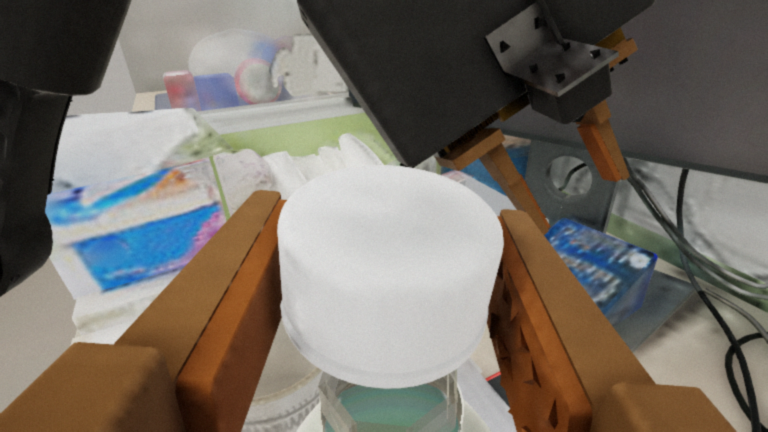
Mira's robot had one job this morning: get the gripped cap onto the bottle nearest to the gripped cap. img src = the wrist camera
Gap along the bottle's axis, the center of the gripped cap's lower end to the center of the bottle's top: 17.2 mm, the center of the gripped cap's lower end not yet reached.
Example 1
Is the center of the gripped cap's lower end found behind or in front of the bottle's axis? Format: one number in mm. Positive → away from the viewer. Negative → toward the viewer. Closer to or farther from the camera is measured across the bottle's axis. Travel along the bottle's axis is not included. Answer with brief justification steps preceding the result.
Leading end at (384, 299), bottle at (389, 369)
Gap along the axis ≈ 17.2 mm
Pushed straight on, it lands at (387, 376)
Its miss has a component of 7.2 px toward the viewer
Scale that way ≈ 4.73 px/mm
Offset = 7.2 / 4.73 = 1.5 mm
Final answer: -1.5

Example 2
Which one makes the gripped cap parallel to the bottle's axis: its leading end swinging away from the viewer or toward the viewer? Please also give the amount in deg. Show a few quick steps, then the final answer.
Leading end at (384, 299)
10 mm back along its center line: (388, 247)
If it were straight, that would be at (382, 243)
The difference has a component of 3.3 px toward the viewer
At about 3.91 px/mm, that's 3.3 / 3.91 = 0.8 mm
Its tail end leans asin(0.8 / 10) = 5° that way, so its leading end points away from the viewer
Final answer: Toward, 5 degrees

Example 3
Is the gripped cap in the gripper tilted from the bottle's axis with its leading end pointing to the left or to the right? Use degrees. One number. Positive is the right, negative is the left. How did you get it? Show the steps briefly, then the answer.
Leading end at (384, 299)
10 mm back along its center line: (388, 247)
If it were straight, that would be at (382, 243)
The difference has a component of 6.6 px to the right
At about 7.17 px/mm, that's 6.6 / 7.17 = 0.9 mm
Its tail end leans asin(0.9 / 10) = 5° that way, so its leading end points to the left
Final answer: -5

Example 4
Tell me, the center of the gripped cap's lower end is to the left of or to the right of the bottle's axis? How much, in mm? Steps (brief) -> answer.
Leading end at (384, 299), bottle at (389, 369)
Gap along the axis ≈ 17.2 mm
Pushed straight on, it lands at (387, 376)
Its miss has a component of 2.9 px to the left
Scale that way ≈ 5.72 px/mm
Offset = 2.9 / 5.72 = 0.5 mm
Final answer: Left, 0.5 mm

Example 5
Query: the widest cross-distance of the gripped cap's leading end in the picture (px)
204 px

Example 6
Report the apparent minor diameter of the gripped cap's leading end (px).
151 px

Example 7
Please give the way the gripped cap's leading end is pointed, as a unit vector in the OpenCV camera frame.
[-0.07, 0.83, 0.55]

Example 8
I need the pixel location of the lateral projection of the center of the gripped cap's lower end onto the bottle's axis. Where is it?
(387, 292)

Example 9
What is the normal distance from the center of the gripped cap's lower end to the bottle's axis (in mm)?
1.6 mm
